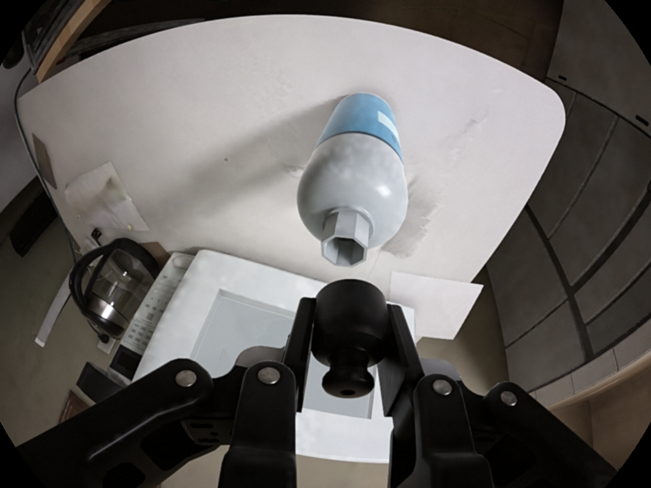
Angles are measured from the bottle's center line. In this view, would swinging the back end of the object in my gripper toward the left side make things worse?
No
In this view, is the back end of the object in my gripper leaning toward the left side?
No
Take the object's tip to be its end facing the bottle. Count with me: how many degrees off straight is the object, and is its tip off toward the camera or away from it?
13 degrees, away from the camera.
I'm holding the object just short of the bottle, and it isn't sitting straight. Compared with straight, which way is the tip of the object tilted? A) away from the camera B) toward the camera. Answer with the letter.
A
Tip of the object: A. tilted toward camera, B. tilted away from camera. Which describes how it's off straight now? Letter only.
B
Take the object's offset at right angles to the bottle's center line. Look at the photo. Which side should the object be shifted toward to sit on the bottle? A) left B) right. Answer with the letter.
A
